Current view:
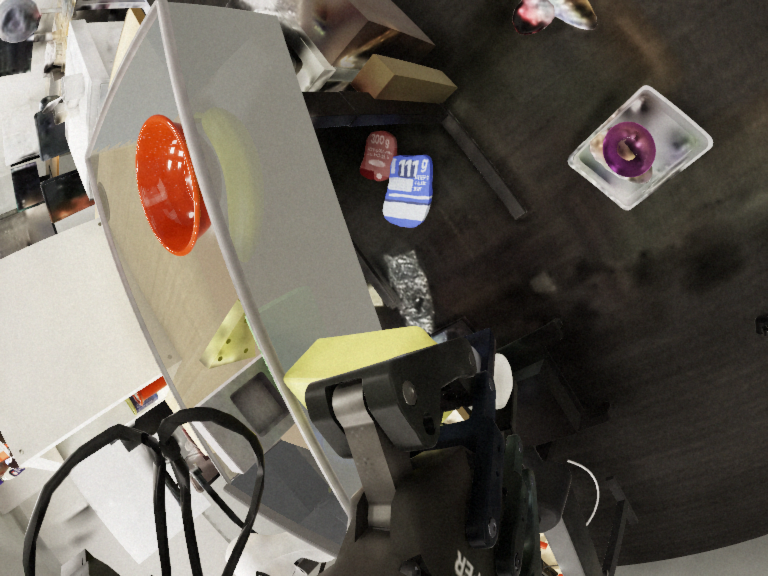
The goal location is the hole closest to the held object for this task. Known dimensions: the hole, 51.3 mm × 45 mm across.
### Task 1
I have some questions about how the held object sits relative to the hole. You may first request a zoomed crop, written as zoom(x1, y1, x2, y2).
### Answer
zoom(90, 136, 530, 576)
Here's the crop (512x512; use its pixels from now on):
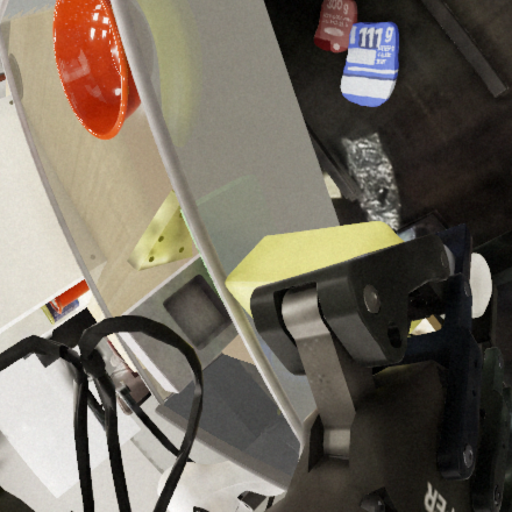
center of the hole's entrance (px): (199, 312)
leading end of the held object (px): (268, 287)
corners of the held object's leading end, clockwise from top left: (265, 232), (308, 291), (271, 341), (221, 282)
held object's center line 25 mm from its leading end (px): (295, 287)
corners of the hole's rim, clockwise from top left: (161, 303), (199, 271), (235, 319), (200, 353)
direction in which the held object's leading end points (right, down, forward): [-0.74, 0.18, 0.65]
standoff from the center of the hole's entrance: 116.5 mm
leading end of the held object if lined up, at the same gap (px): (278, 293)
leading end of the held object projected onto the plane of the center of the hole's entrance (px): (191, 307)
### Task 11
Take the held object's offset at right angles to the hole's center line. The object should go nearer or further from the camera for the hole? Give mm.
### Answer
Further, 5.9 mm.
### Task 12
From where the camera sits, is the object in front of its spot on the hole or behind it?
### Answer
in front
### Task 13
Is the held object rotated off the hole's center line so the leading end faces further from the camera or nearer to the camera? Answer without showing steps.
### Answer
nearer
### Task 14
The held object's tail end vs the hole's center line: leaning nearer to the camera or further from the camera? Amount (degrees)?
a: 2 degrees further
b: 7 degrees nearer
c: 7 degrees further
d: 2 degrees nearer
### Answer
a
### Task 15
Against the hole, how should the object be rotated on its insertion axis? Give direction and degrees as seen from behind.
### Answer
Clockwise 7°
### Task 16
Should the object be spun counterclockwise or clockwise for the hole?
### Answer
Clockwise
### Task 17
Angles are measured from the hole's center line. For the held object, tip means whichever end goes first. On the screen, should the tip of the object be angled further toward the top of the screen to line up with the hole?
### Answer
No
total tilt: 10 degrees
